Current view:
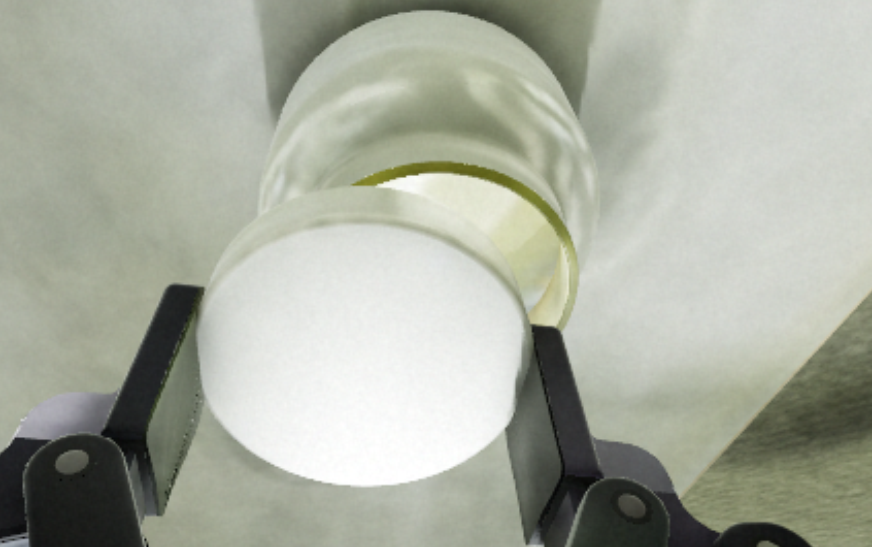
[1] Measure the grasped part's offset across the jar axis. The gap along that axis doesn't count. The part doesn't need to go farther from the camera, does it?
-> No, it doesn't.
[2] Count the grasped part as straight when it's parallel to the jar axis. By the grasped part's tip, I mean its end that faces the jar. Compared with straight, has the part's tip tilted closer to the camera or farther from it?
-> Farther from the camera.
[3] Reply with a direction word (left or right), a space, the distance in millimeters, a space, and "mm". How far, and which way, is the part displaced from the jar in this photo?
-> left 13.7 mm
